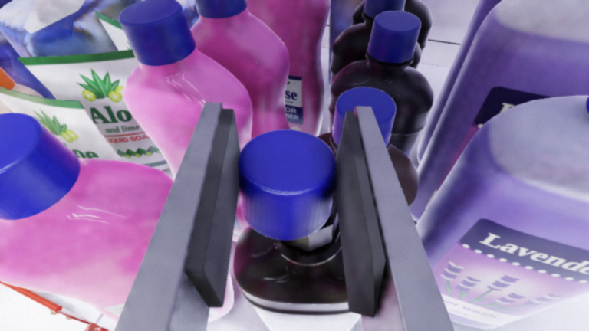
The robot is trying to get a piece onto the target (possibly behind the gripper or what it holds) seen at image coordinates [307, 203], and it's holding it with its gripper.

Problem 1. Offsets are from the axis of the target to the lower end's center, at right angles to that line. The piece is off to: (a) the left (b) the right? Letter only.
a
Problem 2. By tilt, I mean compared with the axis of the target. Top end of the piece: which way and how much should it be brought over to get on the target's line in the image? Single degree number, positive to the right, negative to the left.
-5.0°
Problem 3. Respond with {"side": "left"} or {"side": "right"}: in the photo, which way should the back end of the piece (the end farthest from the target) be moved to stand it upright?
{"side": "left"}
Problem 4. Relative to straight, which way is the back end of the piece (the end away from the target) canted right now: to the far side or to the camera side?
Far side
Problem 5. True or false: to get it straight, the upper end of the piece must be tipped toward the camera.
True
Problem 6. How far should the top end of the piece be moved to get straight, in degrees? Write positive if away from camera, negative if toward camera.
-7.9°
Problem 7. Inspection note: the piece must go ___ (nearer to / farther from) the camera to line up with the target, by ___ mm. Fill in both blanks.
Farther from, 5 mm
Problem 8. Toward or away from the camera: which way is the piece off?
Toward the camera
